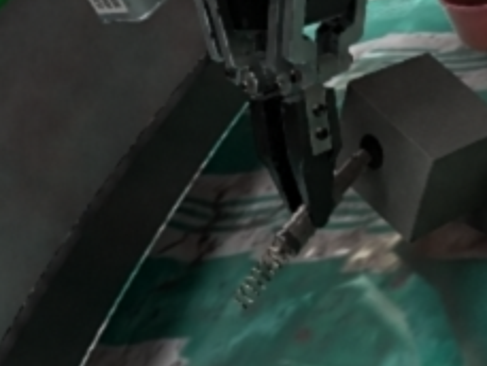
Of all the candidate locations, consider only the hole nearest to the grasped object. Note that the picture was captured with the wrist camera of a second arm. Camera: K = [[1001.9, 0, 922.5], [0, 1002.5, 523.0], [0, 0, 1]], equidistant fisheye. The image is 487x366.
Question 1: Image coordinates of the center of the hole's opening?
(371, 151)

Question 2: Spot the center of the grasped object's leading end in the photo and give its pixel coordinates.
(365, 154)

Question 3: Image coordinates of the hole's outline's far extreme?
(361, 156)

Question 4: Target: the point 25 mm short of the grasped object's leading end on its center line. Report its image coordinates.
(329, 194)

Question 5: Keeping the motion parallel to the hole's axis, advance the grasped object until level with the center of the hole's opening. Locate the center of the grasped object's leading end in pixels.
(371, 152)

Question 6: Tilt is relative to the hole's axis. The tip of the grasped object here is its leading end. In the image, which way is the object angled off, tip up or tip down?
Tip up

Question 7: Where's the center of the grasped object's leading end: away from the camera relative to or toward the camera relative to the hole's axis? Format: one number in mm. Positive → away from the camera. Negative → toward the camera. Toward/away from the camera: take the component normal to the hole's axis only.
0.4

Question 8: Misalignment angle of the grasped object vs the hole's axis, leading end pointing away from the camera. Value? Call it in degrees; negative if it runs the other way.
-9

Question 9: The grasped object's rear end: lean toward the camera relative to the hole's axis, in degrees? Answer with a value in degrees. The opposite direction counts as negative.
-9
